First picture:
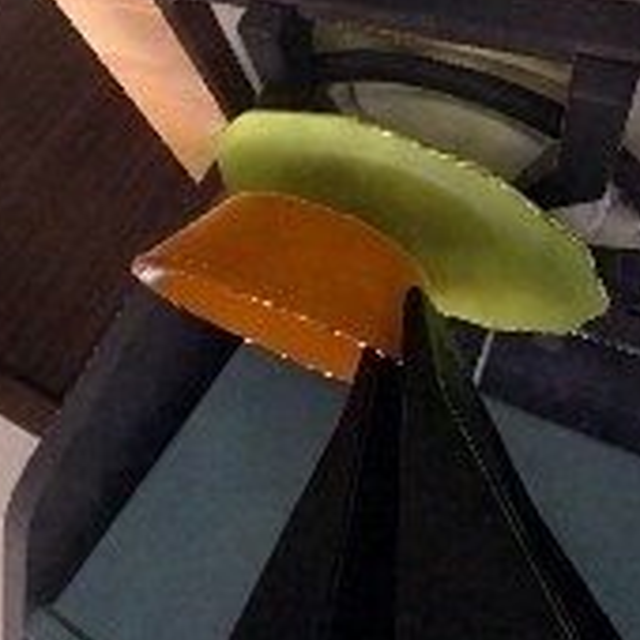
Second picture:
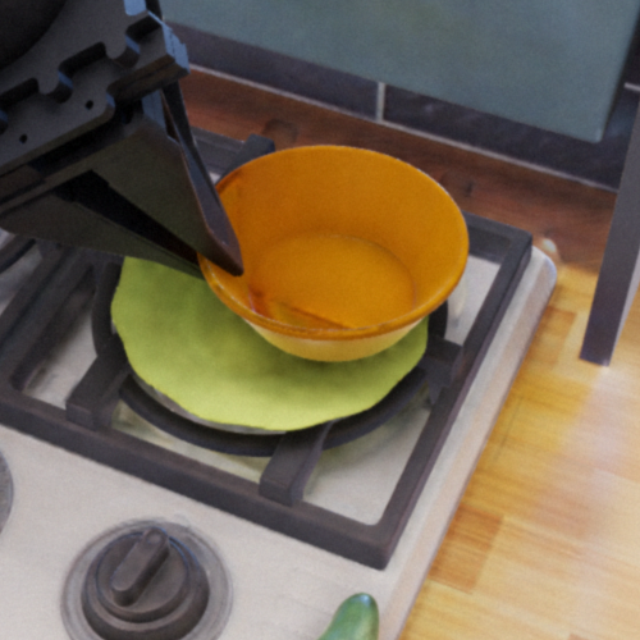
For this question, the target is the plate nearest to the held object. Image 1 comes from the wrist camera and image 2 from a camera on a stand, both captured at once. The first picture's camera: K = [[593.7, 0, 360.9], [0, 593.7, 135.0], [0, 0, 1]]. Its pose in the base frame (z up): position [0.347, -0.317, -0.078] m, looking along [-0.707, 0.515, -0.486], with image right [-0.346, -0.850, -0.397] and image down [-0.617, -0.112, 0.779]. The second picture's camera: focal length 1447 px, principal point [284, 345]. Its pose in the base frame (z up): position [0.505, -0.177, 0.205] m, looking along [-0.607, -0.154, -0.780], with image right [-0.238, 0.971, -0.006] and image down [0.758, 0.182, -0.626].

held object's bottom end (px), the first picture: [328, 240]
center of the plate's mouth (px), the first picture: [394, 240]
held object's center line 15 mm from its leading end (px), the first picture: [305, 295]
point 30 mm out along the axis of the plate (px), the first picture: [345, 355]
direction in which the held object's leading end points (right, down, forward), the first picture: [0.34, -0.82, 0.45]
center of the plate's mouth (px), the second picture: [279, 295]
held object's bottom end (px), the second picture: [331, 298]
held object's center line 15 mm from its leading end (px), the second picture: [331, 262]
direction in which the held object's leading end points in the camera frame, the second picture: [0.02, 0.68, 0.73]
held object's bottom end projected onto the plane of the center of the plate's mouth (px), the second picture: [330, 309]
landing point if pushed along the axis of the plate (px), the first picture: [336, 224]
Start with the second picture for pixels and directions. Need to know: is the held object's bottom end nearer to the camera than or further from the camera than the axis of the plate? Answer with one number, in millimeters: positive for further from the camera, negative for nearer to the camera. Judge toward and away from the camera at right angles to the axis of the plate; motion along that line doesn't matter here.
-5.5
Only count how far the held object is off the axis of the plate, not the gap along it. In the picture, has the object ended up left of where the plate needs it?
No
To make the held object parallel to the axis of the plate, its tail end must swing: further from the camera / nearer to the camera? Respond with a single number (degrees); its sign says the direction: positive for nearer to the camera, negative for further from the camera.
4
